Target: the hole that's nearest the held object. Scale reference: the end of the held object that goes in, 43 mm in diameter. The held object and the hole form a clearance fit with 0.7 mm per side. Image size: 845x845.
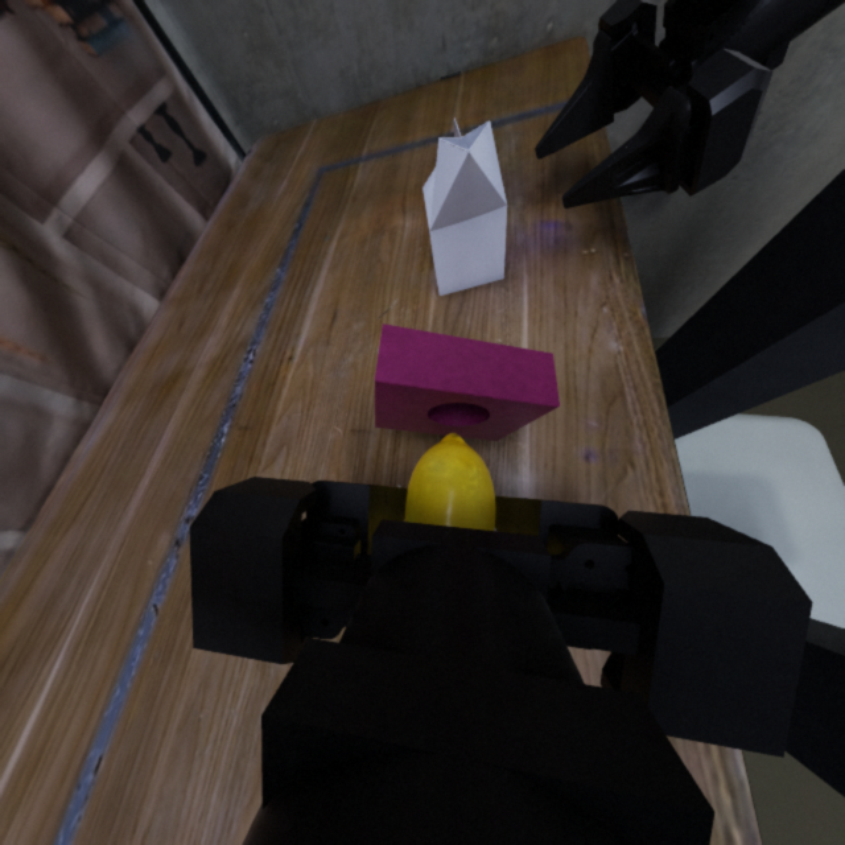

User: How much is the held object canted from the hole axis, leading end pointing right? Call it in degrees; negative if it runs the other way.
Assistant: 1
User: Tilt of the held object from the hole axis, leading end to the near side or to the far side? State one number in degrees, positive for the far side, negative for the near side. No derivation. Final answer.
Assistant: -2
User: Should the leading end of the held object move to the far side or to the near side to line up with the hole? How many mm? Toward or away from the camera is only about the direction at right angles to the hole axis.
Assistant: Can't tell exactly from this view: probably between 10 mm to the near side and 1 mm to the far side. I'd look again from closer, or from another side.
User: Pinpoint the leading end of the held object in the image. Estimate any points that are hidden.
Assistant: [453, 432]
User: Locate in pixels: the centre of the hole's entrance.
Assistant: [457, 415]
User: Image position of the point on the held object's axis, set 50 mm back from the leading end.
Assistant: [449, 506]
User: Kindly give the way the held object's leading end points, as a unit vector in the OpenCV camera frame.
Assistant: [0.08, -0.95, 0.31]
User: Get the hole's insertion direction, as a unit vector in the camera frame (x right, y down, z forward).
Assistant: [0.06, -0.94, 0.34]
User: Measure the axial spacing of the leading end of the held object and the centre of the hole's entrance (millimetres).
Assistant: 12 mm
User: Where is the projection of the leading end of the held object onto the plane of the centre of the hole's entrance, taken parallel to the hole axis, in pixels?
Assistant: [453, 417]
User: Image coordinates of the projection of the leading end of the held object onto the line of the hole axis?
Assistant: [457, 431]
